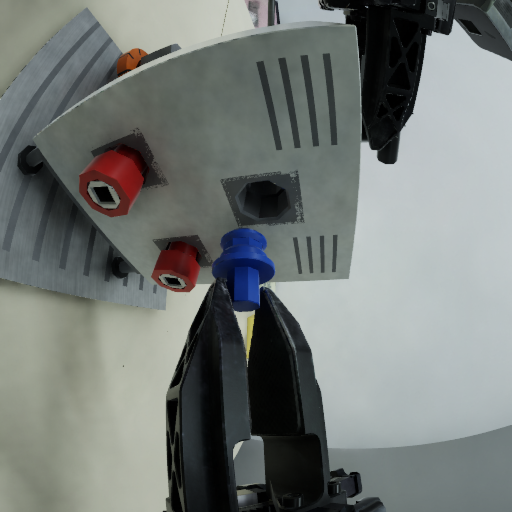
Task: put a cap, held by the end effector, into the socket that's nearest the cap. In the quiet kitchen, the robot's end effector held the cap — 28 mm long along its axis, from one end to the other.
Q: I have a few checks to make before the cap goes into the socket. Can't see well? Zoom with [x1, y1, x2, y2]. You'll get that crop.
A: [100, 120, 320, 340]
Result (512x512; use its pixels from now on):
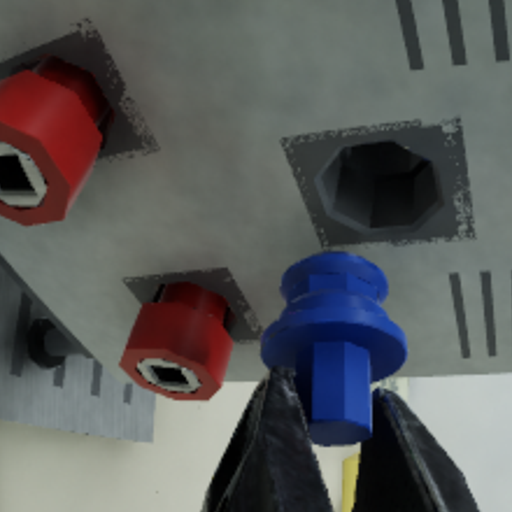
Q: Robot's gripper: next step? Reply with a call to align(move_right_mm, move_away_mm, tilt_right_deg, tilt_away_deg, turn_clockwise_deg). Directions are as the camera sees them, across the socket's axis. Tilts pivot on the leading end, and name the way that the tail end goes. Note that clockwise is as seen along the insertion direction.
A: align(5.5, -11.1, -7, -4, 0)
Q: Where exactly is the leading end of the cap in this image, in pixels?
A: (334, 276)
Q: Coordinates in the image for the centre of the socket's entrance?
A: (379, 189)
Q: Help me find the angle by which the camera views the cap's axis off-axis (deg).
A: 55°
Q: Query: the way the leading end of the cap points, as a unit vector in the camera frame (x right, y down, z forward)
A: [-0.02, -0.85, 0.52]
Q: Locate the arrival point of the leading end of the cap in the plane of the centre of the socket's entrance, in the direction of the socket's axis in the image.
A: (342, 230)
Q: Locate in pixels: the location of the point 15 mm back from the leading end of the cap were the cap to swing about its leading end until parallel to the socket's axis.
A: (321, 351)
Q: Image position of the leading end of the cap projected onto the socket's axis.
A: (374, 236)
